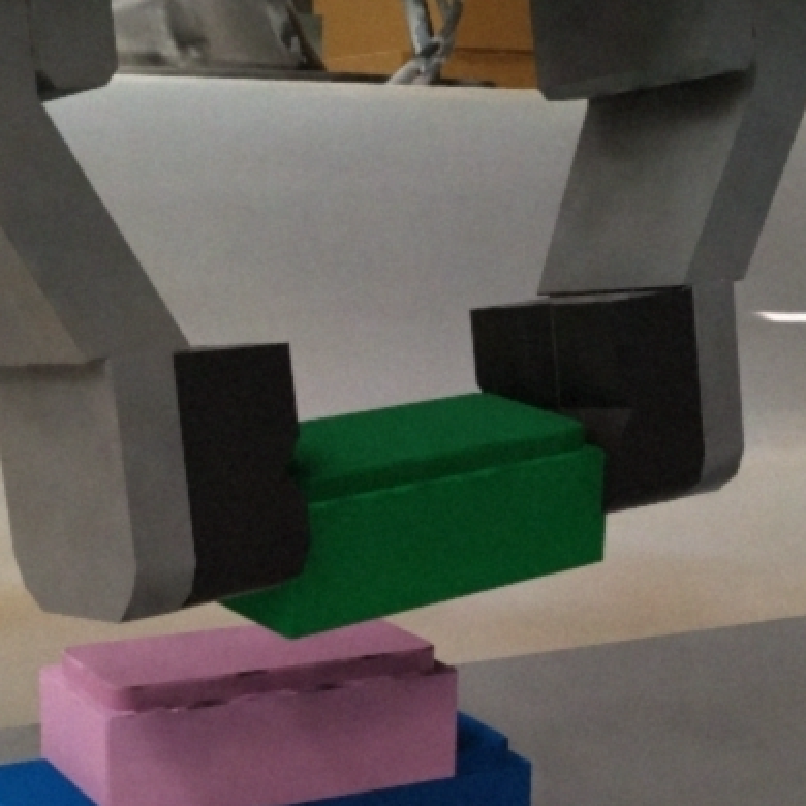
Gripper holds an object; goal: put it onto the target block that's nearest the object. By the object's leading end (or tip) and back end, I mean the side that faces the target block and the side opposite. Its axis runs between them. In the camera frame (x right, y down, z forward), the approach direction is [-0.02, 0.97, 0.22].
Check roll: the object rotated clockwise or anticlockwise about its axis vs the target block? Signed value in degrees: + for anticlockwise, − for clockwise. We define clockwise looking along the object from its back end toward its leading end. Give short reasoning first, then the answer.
Across its leading end, its midline runs from (228, 608) to (539, 535)
Matched to the target block, that would run from (210, 597) to (560, 545)
So it's rolled about 10° anticlockwise
Final answer: 10

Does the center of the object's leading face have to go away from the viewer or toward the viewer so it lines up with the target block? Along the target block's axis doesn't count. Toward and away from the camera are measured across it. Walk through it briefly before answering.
Leading end at (394, 570), target block at (250, 646)
Gap along the axis ≈ 8.6 mm
Pushed straight on, it lands at (392, 672)
Its miss has a component of 24.8 px toward the viewer
Scale that way ≈ 3.29 px/mm
Offset = 24.8 / 3.29 = 7.5 mm
Final answer: away

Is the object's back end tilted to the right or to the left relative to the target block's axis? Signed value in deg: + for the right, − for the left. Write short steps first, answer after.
Leading end at (394, 570)
10 mm back along its center line: (398, 450)
If it were straight, that would be at (396, 447)
The difference has a component of 1.0 px to the right
At about 12.62 px/mm, that's 1.0 / 12.62 = 0.1 mm
Its back end leans asin(0.1 / 10) = 1° that way, so its leading end points to the left
Final answer: 1

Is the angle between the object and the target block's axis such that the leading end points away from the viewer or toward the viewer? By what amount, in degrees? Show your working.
If it were straight, the object would be seen about 77° from end-on
It's seen about 71° from end-on
Its back end leans 77 - 71 = 6° toward the viewer, so its leading end points away from the viewer
Final answer: away, 6 deg

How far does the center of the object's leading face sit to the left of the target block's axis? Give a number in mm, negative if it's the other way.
-11.8

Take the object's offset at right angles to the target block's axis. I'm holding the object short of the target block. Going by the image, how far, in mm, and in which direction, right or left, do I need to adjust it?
11.8 mm, left

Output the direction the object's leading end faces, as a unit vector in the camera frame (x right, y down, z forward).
[-0.04, 0.95, 0.32]

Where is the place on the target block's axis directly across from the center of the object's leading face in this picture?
(250, 548)

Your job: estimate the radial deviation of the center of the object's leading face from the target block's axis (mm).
14.0 mm
